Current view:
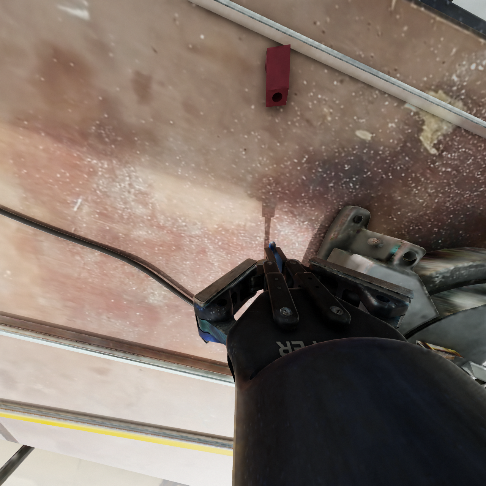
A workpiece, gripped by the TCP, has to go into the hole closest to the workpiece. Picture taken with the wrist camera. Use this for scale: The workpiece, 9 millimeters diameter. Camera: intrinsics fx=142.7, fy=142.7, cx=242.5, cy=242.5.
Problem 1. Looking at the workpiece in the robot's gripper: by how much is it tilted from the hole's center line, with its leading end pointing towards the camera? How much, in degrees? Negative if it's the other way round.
25.4
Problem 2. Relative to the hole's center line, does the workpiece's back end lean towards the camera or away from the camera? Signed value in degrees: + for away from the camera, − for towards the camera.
25.4
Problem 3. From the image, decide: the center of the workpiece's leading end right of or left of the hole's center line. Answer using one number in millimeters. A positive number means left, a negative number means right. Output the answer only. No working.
0.1
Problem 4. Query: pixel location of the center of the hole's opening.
(277, 97)
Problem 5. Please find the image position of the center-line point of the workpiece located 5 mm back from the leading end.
(272, 246)
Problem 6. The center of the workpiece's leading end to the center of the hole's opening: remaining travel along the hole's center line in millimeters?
156.1 mm
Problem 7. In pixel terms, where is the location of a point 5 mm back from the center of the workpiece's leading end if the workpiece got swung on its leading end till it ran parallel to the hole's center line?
(272, 246)
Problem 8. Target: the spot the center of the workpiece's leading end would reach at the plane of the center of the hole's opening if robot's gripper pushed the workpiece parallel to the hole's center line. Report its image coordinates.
(277, 97)
